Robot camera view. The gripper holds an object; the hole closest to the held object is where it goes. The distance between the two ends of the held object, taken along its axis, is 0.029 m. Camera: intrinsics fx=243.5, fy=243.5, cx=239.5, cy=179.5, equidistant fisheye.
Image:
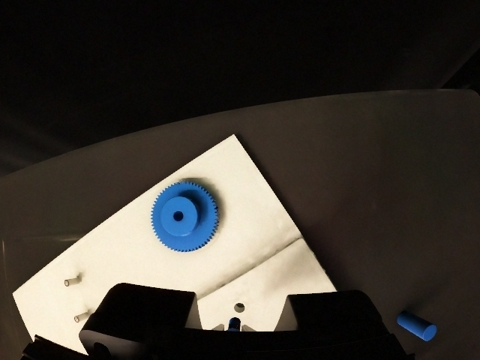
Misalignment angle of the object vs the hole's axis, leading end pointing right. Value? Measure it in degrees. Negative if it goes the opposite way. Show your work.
Leading end at (235, 321)
10 mm back along its center line: (234, 328)
If it were straight, that would be at (233, 326)
The difference has a component of 1.2 px right
At about 1.48 px/mm, that's 1.2 / 1.48 = 0.8 mm
Its back end leans asin(0.8 / 10) = 5° that way, so its leading end points left
Answer: -5
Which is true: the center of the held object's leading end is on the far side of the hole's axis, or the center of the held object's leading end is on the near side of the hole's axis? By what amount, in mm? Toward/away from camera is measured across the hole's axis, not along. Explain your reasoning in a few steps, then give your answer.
Leading end at (235, 321), hole at (239, 307)
Gap along the axis ≈ 28.9 mm
Pushed straight in, it lands at (238, 309)
Its miss has a component of 1.8 px to the far side
Scale that way ≈ 1.1 px/mm
Offset = 1.8 / 1.1 = 1.6 mm
Answer: Far side, 1.6 mm
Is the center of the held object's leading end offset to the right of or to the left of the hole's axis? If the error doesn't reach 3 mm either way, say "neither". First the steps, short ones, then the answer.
Leading end at (235, 321), hole at (239, 307)
Gap along the axis ≈ 28.9 mm
Pushed straight in, it lands at (238, 309)
Its miss has a component of 0.1 px left
Scale that way ≈ 1.21 px/mm
Offset = 0.1 / 1.21 = 0.1 mm
Answer: neither
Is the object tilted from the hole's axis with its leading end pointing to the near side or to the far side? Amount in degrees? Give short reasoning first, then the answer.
If it were straight, the object would be seen about 22° from end-on
It's seen about 29° from end-on
Its back end leans 29 - 22 = 7° to the far side, so its leading end points to the near side
Answer: Near side, 7 degrees
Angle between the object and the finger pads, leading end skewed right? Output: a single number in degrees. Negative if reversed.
4
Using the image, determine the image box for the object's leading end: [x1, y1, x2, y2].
[229, 316, 240, 326]
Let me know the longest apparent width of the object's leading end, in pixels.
11 px
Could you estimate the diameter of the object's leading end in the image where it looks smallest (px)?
9 px
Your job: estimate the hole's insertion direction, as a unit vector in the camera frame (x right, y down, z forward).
[0.09, 0.21, 0.97]
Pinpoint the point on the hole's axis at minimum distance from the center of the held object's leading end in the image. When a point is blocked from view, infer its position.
(235, 319)
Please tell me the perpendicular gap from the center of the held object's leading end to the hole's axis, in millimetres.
1.7 mm
